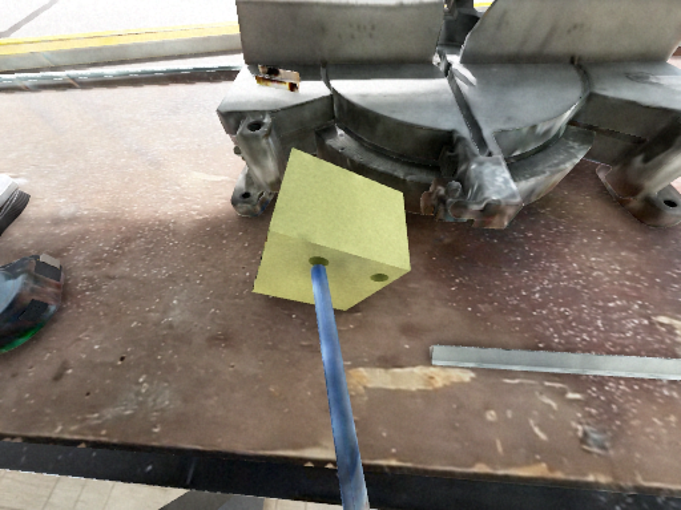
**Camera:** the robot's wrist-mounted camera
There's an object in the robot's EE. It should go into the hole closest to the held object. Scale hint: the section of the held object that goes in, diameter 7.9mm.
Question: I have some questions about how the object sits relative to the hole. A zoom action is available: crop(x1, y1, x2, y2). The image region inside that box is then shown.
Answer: crop(250, 220, 390, 360)
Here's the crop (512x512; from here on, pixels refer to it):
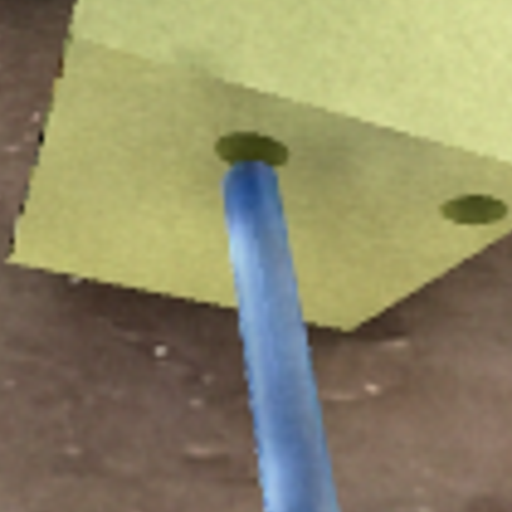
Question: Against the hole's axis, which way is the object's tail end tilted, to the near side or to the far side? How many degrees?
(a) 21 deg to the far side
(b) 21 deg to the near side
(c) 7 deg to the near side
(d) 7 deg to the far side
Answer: c
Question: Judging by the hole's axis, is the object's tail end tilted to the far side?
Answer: no
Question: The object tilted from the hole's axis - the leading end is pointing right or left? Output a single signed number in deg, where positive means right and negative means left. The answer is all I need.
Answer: -14
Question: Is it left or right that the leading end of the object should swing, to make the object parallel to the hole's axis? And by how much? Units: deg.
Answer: right, 14 deg
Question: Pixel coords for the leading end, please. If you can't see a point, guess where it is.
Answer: (247, 172)
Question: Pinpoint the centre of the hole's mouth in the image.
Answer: (252, 152)
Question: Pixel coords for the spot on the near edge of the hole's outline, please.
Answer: (254, 133)
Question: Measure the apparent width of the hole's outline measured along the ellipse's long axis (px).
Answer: 76 px
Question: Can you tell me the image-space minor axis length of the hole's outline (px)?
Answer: 36 px
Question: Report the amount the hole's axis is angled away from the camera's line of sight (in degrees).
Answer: 61 deg
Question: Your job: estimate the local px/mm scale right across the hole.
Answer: 6.8
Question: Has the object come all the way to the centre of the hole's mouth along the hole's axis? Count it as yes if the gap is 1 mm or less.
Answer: no
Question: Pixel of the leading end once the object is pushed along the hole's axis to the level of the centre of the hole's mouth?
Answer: (251, 143)
